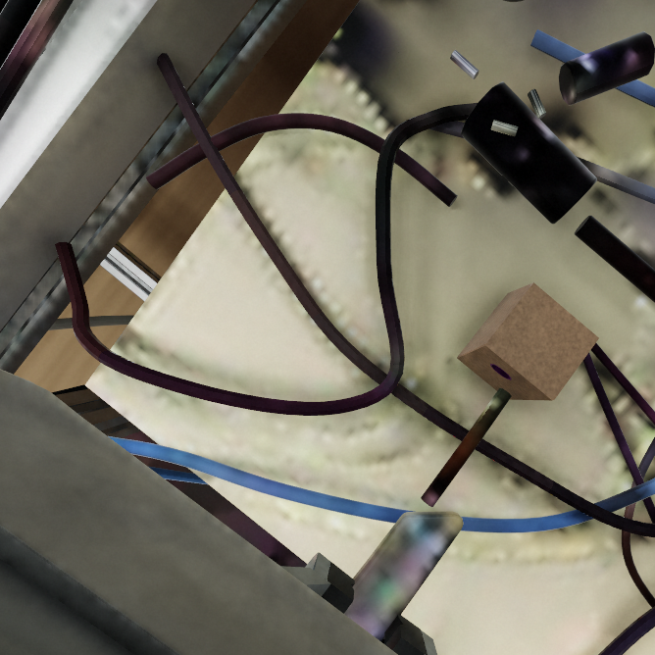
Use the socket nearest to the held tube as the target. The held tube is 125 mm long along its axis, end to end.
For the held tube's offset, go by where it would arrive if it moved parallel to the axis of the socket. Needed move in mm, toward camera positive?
-2.9 mm
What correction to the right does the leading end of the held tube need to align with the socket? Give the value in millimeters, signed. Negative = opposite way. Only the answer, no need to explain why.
-5.6
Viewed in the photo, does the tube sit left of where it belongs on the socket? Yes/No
No
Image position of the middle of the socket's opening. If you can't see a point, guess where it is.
(500, 371)
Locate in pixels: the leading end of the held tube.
(505, 392)
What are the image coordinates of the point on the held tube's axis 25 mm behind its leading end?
(462, 450)
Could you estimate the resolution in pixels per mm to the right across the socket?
2.8
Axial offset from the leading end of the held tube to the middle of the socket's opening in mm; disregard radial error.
5.4 mm
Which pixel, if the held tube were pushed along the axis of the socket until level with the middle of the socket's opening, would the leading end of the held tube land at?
(514, 379)
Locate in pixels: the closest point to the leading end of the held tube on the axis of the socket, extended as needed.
(491, 383)
